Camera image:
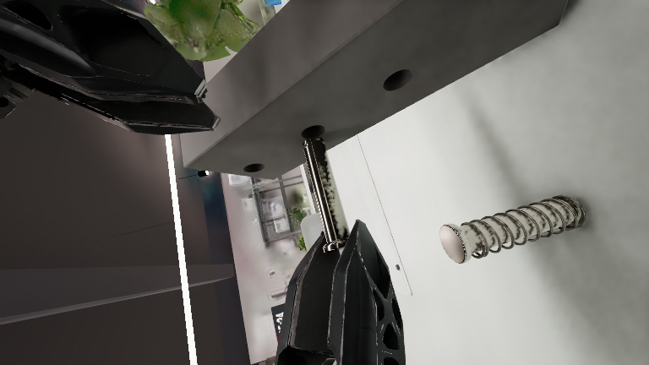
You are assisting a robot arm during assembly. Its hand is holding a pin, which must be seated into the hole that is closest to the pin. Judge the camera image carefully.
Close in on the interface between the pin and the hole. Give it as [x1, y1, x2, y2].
[260, 120, 380, 240]
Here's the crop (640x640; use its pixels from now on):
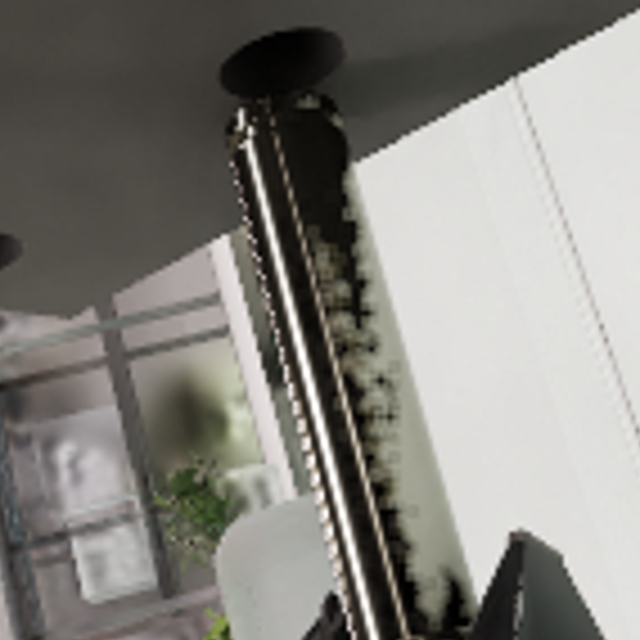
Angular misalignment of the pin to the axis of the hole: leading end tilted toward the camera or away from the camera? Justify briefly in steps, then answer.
If it were straight, the pin would be seen about 64° from end-on
It's seen about 63° from end-on
Its back end leans 64 - 63 = 1° toward the camera, so its leading end points away from the camera
=> Away
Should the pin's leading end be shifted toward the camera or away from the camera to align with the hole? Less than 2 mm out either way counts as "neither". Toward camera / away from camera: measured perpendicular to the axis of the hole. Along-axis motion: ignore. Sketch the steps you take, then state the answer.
Leading end at [279, 118], hole at [282, 64]
Gap along the axis ≈ 1.5 mm
Pushed straight in, it lands at [276, 105]
Its miss has a component of 37.4 px away from the camera
Scale that way ≈ 4.62 px/mm
Offset = 37.4 / 4.62 = 8.1 mm
=> Toward
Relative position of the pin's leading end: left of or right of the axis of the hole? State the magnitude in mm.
Left, 1.8 mm
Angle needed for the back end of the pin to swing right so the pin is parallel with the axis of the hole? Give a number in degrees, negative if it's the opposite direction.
+1
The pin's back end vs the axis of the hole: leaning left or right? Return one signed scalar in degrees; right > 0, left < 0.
-1
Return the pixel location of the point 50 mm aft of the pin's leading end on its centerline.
[408, 597]
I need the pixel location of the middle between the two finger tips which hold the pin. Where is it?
[443, 573]
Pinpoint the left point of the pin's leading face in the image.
[223, 134]
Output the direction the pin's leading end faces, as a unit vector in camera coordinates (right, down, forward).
[-0.25, -0.92, 0.30]
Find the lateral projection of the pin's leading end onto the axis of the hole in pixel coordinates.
[286, 78]
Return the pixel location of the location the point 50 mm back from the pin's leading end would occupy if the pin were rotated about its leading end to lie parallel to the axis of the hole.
[416, 596]
